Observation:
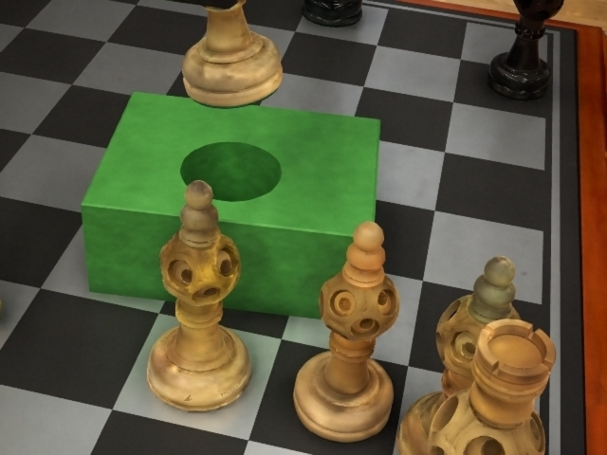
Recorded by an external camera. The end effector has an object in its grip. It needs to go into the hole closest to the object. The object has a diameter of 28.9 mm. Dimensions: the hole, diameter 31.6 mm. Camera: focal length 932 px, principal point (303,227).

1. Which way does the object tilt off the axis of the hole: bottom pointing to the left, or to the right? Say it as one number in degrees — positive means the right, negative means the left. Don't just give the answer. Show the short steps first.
Bottom at (234,84)
20 mm back along its center line: (225,21)
If it were straight, that would be at (235,22)
The difference has a component of 10.2 px to the left
At about 3.59 px/mm, that's 10.2 / 3.59 = 2.8 mm
Its top leans asin(2.8 / 20) = 8° that way, so its bottom points to the right
So: 8
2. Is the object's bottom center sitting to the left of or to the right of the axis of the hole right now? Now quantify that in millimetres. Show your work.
Bottom at (234,84), hole at (231,170)
Gap along the axis ≈ 30.7 mm
Pushed straight in, it lands at (231,169)
Its miss has a component of 0.4 px to the right
Scale that way ≈ 3.2 px/mm
Offset = 0.4 / 3.2 = 0.1 mm
So: 0.1 mm right
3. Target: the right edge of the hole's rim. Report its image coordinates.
(282,172)
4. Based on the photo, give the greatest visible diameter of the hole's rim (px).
101
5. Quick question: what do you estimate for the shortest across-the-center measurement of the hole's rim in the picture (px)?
59
